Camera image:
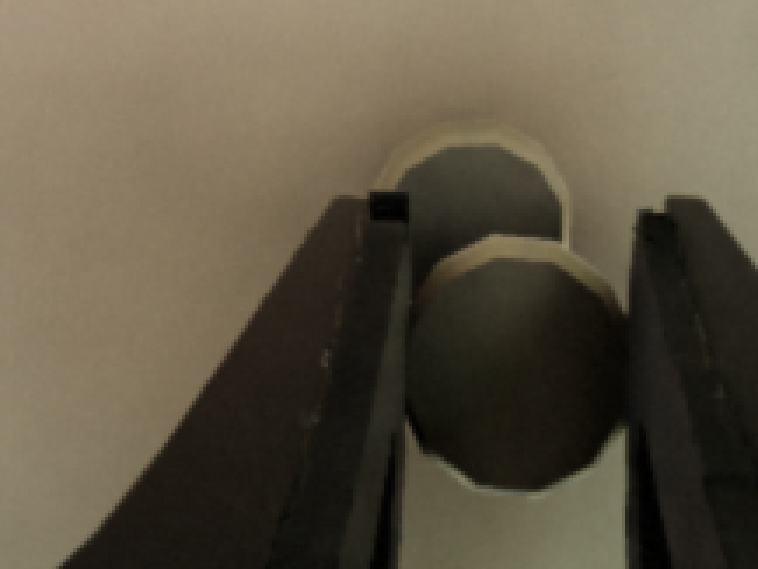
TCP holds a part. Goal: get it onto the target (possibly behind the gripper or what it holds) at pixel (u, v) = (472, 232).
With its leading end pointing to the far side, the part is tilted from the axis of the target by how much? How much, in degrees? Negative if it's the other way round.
16

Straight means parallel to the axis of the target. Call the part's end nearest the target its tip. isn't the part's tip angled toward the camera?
no

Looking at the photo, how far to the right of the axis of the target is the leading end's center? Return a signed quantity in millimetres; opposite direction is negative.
1.2

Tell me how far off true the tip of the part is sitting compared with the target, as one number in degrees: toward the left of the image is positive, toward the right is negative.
-3°

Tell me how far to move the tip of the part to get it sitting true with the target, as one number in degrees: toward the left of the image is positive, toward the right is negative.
3°

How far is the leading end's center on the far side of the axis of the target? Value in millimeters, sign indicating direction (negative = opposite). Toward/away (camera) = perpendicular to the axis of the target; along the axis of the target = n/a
2.1

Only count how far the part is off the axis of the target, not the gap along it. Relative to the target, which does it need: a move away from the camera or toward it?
toward

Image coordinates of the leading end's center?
[515, 352]

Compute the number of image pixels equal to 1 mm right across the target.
12.8

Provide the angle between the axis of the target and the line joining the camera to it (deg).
27

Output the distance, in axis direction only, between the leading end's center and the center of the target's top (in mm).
14.2

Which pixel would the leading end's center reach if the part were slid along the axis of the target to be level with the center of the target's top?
[493, 253]
